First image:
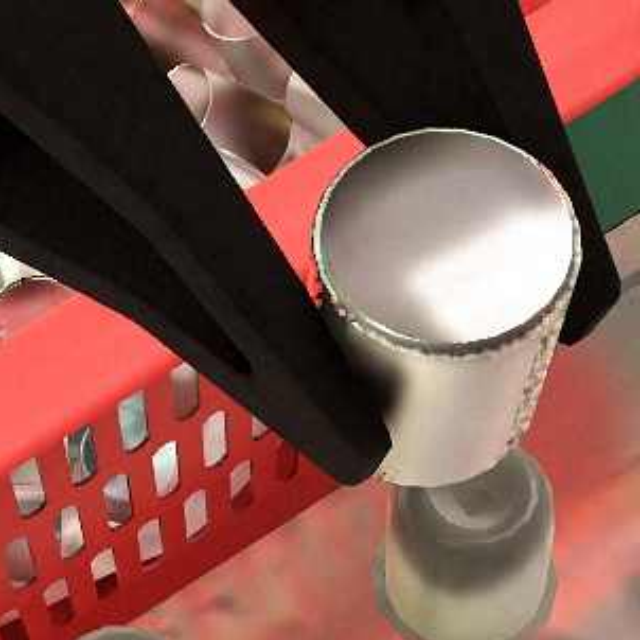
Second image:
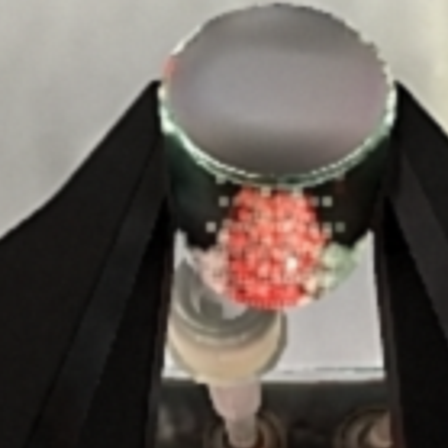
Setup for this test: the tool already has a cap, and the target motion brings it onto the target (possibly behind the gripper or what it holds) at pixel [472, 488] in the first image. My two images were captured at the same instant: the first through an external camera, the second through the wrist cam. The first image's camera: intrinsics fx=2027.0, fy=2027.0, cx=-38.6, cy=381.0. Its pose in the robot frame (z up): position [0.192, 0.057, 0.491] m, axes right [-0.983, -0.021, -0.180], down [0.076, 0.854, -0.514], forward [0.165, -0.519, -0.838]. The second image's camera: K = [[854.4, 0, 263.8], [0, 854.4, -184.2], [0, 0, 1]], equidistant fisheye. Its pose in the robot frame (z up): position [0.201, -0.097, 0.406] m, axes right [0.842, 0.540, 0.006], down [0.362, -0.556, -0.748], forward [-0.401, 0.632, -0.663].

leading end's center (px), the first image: (418, 379)

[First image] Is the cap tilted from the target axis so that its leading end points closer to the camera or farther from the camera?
farther
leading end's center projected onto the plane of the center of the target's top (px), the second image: (270, 294)

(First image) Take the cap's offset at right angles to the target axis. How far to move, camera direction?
5.3 mm away from the camera.

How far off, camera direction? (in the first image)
5.3 mm too close to the camera.
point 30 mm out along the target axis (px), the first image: (480, 363)
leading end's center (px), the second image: (273, 224)
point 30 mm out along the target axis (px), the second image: (212, 234)
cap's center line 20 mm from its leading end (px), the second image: (275, 145)
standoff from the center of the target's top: 34.9 mm
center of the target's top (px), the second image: (220, 292)
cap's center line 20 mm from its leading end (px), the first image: (434, 294)
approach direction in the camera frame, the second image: [-0.01, 0.75, 0.66]
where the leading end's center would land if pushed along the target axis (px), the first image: (415, 523)
